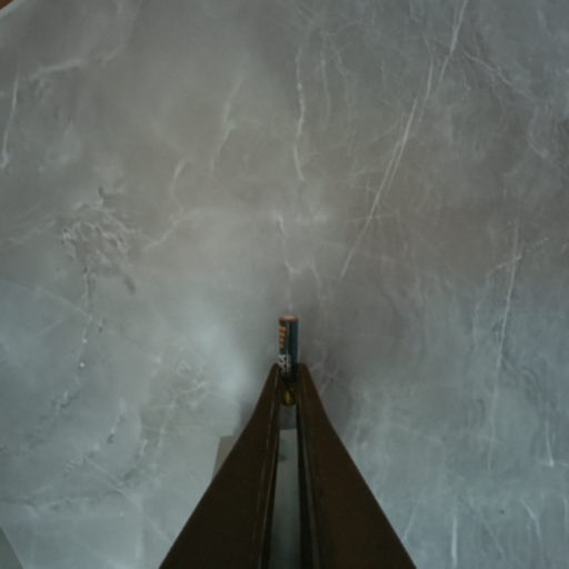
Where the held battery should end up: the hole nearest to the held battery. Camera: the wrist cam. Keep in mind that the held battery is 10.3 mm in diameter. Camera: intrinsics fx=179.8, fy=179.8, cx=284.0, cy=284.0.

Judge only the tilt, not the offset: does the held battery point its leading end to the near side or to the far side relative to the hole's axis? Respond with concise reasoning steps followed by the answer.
Leading end at (288, 401)
30 mm back along its center line: (288, 345)
If it were straight, that would be at (290, 351)
The difference has a component of 6.5 px to the far side
At about 1.32 px/mm, that's 6.5 / 1.32 = 4.9 mm
Its back end leans asin(4.9 / 30) = 9° that way, so its leading end points to the near side
Final answer: near side

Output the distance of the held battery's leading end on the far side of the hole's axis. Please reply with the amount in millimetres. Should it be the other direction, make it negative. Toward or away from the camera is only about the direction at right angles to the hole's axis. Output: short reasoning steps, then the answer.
Leading end at (288, 401), hole at (279, 449)
Gap along the axis ≈ 27.0 mm
Pushed straight in, it lands at (287, 438)
Its miss has a component of 11.3 px to the far side
Scale that way ≈ 2.1 px/mm
Offset = 11.3 / 2.1 = 5.4 mm
Final answer: 5.4
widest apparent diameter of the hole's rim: 24 px
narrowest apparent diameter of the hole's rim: 21 px
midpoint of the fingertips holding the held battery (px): (288, 374)
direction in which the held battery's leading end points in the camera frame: [0.00, 0.99, 0.13]
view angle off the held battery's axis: 50°
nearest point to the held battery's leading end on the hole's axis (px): (279, 410)
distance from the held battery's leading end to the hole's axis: 7.0 mm
